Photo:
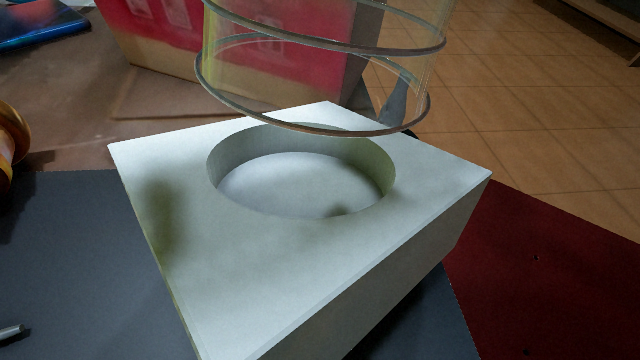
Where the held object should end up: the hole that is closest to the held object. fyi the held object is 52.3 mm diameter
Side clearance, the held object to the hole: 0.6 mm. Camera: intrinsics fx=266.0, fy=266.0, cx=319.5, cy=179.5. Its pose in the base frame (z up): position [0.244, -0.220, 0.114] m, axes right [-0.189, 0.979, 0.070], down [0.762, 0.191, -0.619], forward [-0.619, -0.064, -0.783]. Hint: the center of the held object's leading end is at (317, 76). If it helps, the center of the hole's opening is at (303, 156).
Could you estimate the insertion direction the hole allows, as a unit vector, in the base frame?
[0.30, 0.05, -0.95]

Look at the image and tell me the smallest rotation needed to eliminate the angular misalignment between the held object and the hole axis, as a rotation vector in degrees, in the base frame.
[6, -8, 2]

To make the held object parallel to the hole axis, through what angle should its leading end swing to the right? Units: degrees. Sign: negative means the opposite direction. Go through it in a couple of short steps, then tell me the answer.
Leading end at (317, 76)
10 mm back along its center line: (325, 29)
If it were straight, that would be at (320, 27)
The difference has a component of 4.2 px to the right
At about 4.74 px/mm, that's 4.2 / 4.74 = 0.9 mm
Its rear end leans asin(0.9 / 10) = 5° that way, so its leading end points to the left
Answer: 5

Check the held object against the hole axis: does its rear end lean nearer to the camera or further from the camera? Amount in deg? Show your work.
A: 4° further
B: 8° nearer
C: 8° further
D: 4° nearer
If it were straight, the held object would be seen about 77° from end-on
It's seen about 69° from end-on
Its rear end leans 77 - 69 = 8° nearer to the camera, so its leading end points further from the camera
Answer: B

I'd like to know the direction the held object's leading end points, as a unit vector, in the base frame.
[0.17, -0.07, -0.98]

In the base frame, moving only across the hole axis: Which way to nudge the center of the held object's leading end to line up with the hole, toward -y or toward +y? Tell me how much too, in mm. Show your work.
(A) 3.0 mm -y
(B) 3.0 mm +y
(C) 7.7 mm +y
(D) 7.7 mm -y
Move to the right ≈ -2.4 mm, along [-0.18, 0.98, -0.01]
Move further from the camera ≈ 3.7 mm, along [-0.94, -0.17, -0.30]
y: -2.4 × 0.98 + 3.7 × -0.17 = -3.0 mm
Answer: A

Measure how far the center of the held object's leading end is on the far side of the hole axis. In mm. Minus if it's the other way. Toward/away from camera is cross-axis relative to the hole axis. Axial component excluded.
-3.7
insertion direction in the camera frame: [-0.08, 0.83, 0.56]
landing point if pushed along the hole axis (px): (311, 163)
